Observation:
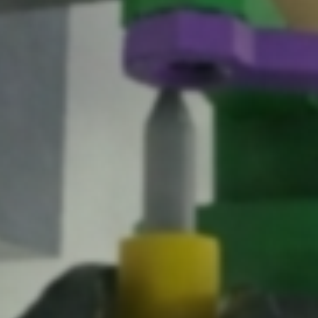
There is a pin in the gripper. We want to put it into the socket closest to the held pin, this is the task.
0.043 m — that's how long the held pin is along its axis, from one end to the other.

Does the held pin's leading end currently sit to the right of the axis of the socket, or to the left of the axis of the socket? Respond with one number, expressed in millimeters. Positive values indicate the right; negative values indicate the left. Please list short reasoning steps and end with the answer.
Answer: Leading end at (170, 88), socket at (190, 72)
Gap along the axis ≈ 2.2 mm
Pushed straight in, it lands at (170, 73)
Its miss has a component of 19.8 px to the left
Scale that way ≈ 7.17 px/mm
Offset = 19.8 / 7.17 = 2.8 mm
So: -2.8
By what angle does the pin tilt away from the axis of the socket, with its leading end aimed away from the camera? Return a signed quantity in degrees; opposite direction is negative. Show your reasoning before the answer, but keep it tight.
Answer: If it were straight, the pin would be seen about 74° from end-on
It's seen about 69° from end-on
Its back end leans 74 - 69 = 5° nearer to the camera, so its leading end points further from the camera
So: 5
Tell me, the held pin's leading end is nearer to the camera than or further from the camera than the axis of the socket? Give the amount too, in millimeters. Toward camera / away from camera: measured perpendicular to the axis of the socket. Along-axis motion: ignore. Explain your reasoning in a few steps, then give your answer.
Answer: Leading end at (170, 88), socket at (190, 72)
Gap along the axis ≈ 2.2 mm
Pushed straight in, it lands at (170, 73)
Its miss has a component of 1.1 px further from the camera
Scale that way ≈ 2.08 px/mm
Offset = 1.1 / 2.08 = 0.5 mm
So: further, 0.5 mm
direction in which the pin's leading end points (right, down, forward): [0.00, -0.96, 0.29]
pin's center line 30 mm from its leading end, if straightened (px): (166, 305)
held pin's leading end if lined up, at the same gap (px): (190, 88)
